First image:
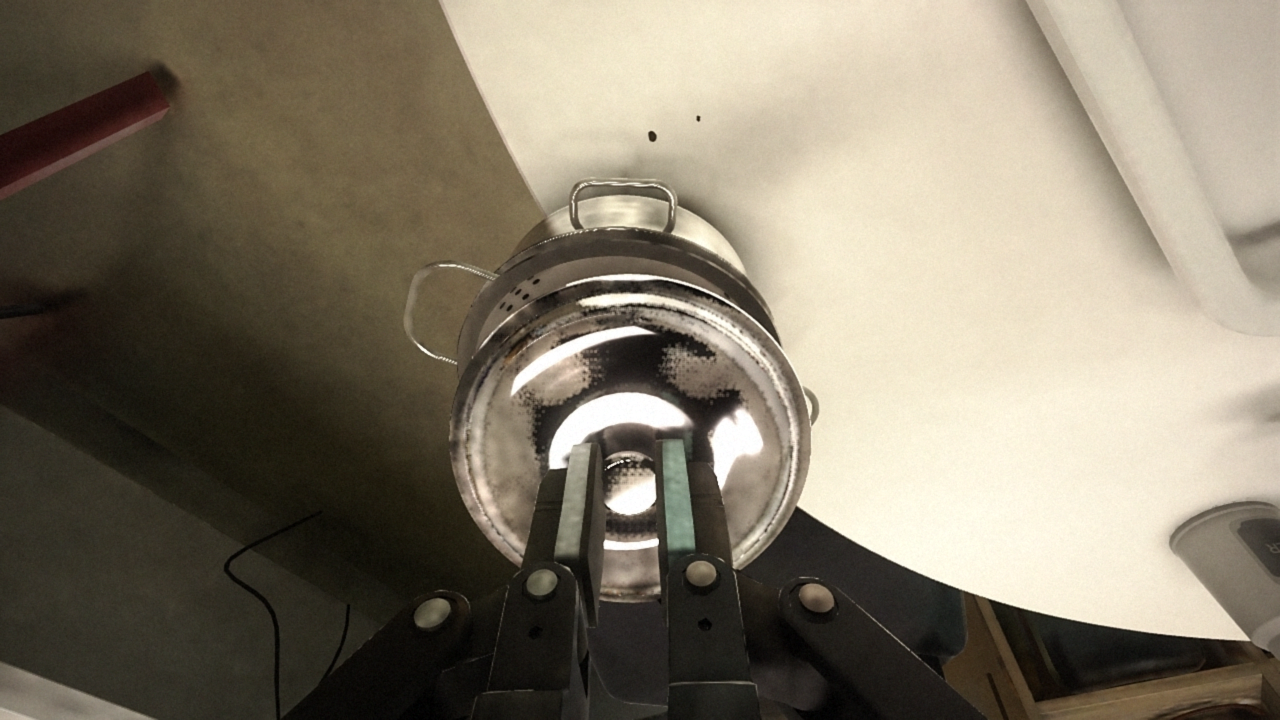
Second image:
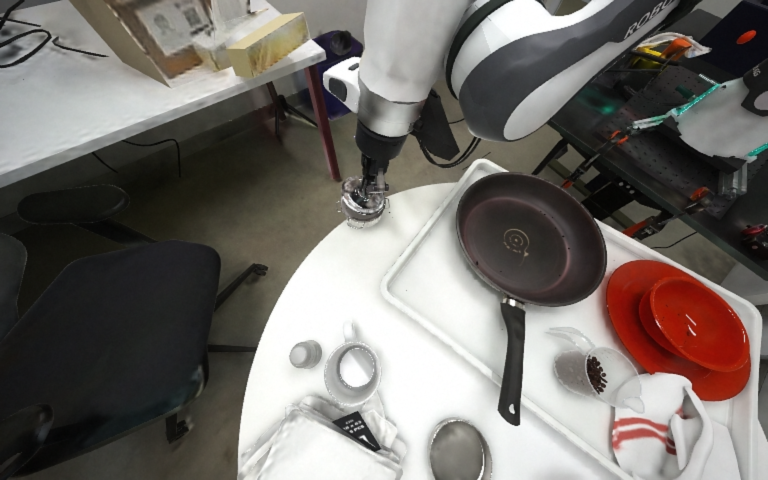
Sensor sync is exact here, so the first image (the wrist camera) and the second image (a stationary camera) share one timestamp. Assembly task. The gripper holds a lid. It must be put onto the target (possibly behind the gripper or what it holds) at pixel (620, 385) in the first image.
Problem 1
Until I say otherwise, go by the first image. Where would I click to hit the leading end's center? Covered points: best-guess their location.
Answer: (630, 452)

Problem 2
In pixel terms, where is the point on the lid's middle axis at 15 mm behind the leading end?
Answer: (628, 480)

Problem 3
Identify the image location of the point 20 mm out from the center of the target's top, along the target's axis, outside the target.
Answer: (617, 433)

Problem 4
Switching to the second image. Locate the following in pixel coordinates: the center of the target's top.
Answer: (363, 201)

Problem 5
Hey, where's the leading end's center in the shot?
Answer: (363, 194)

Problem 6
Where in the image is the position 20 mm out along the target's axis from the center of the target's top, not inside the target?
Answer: (362, 195)

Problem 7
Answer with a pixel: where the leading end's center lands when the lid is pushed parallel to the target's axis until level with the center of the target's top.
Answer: (364, 202)

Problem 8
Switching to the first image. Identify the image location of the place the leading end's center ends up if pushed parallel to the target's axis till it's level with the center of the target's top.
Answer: (633, 382)

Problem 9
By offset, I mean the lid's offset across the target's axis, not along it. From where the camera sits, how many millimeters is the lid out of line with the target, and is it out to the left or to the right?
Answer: 4 mm, to the right

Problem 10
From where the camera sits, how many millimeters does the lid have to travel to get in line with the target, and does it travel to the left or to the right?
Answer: 4 mm, to the left

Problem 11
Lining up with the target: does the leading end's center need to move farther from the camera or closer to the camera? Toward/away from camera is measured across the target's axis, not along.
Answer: farther

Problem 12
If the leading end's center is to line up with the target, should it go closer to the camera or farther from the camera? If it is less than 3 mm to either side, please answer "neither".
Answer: neither

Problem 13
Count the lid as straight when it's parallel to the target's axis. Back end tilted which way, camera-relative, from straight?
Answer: Toward the camera.

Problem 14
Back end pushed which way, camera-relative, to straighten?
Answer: Away from the camera.

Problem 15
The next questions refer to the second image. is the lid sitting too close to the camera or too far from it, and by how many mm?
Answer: too close to the camera, 4 mm

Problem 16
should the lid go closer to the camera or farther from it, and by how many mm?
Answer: farther from the camera, 4 mm
